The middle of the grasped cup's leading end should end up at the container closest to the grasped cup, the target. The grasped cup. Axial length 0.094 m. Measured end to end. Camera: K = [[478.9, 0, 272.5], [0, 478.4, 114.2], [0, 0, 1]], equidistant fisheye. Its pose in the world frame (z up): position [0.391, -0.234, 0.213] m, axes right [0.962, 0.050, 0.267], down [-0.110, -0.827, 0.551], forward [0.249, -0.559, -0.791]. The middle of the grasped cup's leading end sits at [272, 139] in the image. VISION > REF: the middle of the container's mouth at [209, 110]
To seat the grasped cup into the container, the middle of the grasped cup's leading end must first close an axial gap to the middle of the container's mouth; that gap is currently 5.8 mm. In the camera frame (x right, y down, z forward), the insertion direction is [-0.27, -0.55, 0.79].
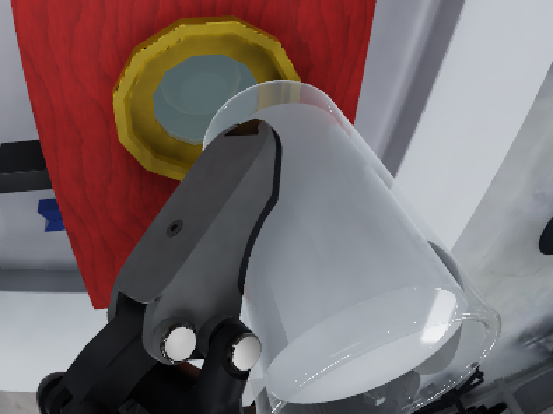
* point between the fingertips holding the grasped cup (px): [340, 169]
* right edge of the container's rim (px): [287, 81]
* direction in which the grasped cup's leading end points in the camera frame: [-0.26, -0.53, 0.80]
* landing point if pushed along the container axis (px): [267, 129]

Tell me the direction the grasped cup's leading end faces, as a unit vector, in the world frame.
[0.00, -0.02, -1.00]

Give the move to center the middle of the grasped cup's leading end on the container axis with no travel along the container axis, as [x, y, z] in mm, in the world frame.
[-20.5, 10.8, 0.0]

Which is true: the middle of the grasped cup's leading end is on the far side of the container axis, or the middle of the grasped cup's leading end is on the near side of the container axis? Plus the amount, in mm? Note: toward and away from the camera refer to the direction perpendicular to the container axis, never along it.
16.4 mm to the far side

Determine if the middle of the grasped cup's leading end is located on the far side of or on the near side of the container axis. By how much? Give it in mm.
16.4 mm to the far side

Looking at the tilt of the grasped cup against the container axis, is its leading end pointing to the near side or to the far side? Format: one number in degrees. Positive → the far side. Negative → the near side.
1

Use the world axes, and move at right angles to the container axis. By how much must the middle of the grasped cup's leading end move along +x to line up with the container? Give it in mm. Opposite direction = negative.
-20.5

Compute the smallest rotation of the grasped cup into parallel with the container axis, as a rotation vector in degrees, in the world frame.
[1, 0, 0]
